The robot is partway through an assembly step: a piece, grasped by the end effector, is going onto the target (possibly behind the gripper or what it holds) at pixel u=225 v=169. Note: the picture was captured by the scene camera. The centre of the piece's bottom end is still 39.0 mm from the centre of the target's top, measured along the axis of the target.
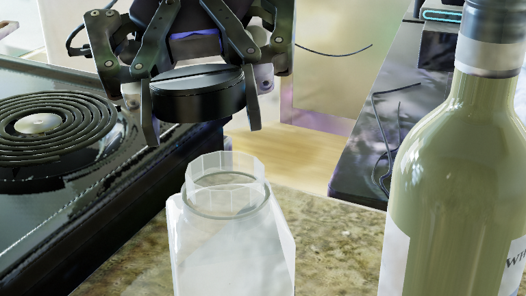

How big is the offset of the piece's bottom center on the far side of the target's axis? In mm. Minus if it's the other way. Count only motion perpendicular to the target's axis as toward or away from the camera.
8

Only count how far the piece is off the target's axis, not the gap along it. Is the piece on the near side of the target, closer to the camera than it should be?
No

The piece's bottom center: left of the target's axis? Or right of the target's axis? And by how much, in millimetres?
Left, 12 mm

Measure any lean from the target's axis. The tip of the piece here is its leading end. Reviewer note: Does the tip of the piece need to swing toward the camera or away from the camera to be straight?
The tip needs to swing 7° away from the camera.

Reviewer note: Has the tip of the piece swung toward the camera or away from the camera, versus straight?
The tip has swung 7° toward the camera.

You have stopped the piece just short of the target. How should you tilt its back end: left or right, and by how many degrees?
Right, 5°

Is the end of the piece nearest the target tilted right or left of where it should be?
right
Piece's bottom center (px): (201, 107)
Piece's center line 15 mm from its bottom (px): (197, 83)
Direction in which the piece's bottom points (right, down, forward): [0.11, 0.92, 0.38]
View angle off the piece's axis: 73 degrees
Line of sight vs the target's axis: 59 degrees
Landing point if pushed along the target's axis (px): (204, 164)
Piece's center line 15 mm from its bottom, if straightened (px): (199, 83)
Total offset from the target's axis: 15 mm
